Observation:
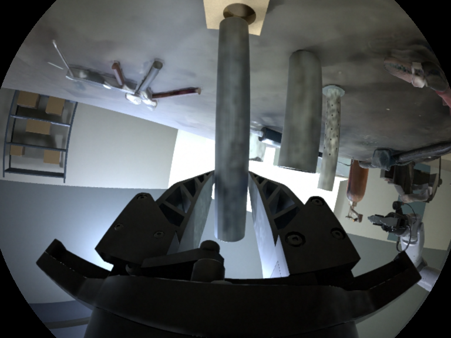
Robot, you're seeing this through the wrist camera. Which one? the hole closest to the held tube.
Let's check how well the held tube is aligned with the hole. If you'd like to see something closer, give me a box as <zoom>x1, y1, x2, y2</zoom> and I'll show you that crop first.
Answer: <zoom>130, 0, 300, 170</zoom>
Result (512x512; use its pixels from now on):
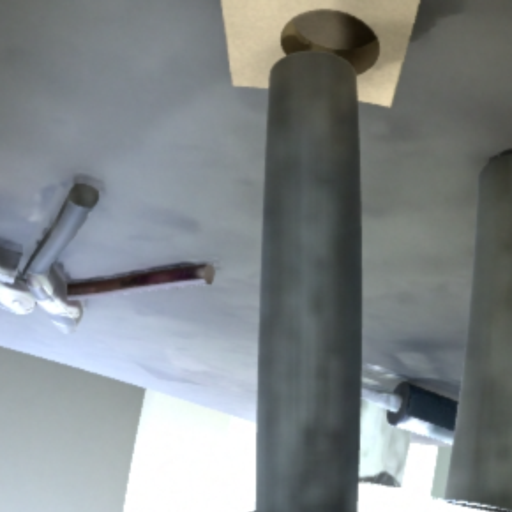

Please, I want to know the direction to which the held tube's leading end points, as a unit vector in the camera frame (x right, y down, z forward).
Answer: [0.02, -0.99, -0.14]

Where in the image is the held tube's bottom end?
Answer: (313, 77)

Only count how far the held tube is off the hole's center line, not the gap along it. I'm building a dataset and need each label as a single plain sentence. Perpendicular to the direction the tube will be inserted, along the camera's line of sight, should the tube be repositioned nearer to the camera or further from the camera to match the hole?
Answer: It should be repositioned nearer to the camera.

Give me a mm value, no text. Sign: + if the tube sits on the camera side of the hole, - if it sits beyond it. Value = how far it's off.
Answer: -7.6

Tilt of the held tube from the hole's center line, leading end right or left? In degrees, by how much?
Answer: 10° left

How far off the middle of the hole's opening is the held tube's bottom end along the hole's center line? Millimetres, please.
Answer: 6.1 mm

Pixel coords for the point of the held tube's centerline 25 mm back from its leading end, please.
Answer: (312, 150)

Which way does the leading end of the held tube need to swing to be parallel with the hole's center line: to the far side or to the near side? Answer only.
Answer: Far side

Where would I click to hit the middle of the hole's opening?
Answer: (329, 45)

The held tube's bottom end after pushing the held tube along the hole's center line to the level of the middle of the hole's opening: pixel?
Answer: (316, 63)
